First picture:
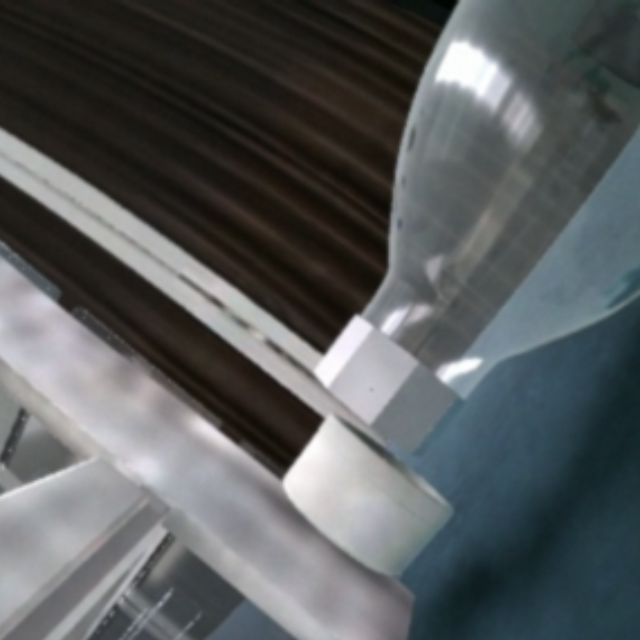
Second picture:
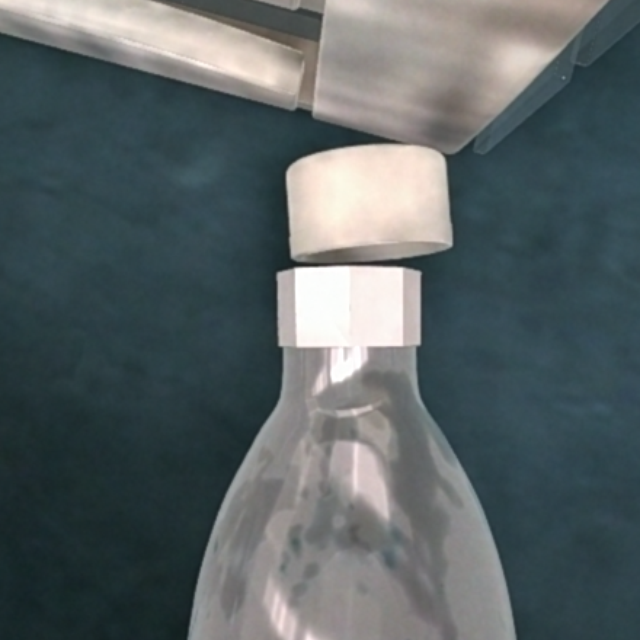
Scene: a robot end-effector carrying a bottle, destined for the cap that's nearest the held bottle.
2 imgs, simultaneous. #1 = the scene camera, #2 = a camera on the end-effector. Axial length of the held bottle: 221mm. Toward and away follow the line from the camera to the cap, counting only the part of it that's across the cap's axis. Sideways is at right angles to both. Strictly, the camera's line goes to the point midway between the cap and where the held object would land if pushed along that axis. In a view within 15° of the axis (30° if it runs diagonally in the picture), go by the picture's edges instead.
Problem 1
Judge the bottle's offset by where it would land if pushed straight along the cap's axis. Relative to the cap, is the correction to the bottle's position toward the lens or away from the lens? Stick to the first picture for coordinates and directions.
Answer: Away from the lens
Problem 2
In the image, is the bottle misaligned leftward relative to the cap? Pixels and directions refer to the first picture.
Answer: Yes
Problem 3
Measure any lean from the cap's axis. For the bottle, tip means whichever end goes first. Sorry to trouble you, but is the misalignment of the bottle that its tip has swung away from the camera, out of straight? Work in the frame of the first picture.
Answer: Yes
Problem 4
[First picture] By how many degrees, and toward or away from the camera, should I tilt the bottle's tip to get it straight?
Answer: 3.8 degrees, toward the camera.
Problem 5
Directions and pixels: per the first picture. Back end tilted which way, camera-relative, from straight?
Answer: Toward the camera.
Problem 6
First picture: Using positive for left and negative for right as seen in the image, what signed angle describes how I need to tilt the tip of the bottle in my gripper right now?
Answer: -1.5°
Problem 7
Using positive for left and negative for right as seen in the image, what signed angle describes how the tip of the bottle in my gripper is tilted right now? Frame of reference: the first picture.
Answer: 1.5°
